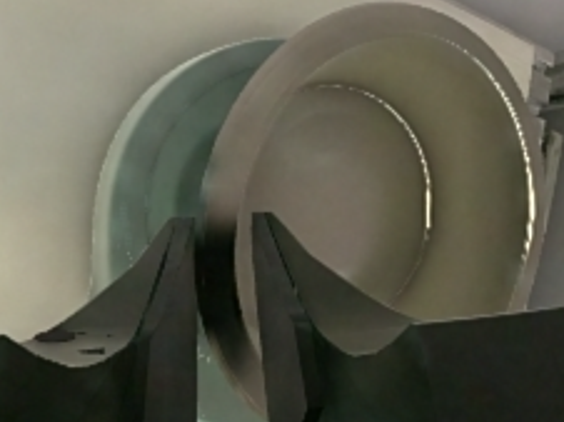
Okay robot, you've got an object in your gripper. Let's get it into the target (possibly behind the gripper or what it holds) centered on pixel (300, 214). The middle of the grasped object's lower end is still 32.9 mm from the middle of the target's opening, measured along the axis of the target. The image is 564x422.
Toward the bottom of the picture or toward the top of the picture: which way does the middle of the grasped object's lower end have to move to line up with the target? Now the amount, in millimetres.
down, 0.2 mm
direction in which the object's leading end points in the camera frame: [-0.43, -0.11, 0.90]
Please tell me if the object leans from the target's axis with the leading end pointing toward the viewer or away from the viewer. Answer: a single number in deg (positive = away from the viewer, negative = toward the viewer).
-13.8
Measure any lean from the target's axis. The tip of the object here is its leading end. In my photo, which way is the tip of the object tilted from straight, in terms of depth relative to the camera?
Toward the camera
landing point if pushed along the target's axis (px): (302, 213)
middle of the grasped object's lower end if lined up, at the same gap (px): (329, 217)
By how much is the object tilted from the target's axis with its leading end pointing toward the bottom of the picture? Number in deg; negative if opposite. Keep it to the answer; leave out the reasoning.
-4.5
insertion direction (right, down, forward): [-0.22, -0.01, 0.98]
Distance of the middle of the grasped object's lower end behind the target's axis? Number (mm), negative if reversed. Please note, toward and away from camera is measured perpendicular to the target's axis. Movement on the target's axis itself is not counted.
0.8
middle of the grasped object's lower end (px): (332, 216)
